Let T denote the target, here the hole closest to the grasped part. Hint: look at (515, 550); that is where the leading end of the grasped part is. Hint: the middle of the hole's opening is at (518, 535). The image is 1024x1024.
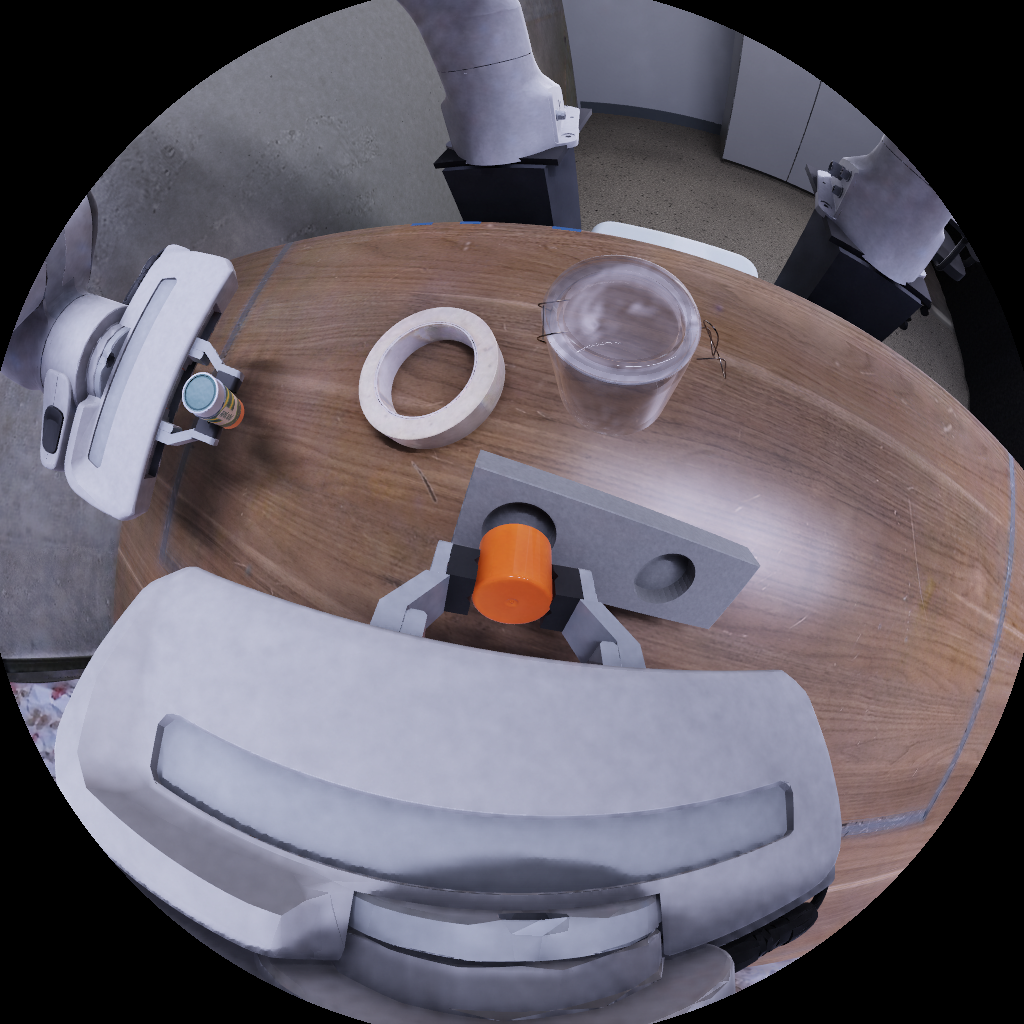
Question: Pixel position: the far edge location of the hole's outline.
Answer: (516, 564)
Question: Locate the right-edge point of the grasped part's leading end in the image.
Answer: (551, 552)
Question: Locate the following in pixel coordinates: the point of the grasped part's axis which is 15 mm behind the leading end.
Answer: (513, 581)
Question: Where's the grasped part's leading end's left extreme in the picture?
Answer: (479, 547)
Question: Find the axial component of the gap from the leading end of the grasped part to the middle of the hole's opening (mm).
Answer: 15.0
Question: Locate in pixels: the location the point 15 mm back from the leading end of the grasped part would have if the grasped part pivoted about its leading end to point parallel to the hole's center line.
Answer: (513, 576)
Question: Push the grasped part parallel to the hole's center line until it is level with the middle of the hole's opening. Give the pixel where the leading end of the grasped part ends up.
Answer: (517, 528)
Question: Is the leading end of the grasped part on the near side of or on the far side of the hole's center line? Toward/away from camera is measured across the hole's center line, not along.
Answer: near side
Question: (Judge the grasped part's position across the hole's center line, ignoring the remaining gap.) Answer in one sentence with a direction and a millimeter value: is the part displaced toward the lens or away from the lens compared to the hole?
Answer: It is displaced 3.2 mm toward the lens.
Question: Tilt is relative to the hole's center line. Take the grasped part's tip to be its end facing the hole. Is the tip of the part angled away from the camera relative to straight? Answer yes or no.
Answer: no
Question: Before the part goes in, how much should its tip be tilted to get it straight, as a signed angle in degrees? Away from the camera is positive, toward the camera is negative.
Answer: +8.7°
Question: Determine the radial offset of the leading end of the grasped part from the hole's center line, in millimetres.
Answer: 3.3
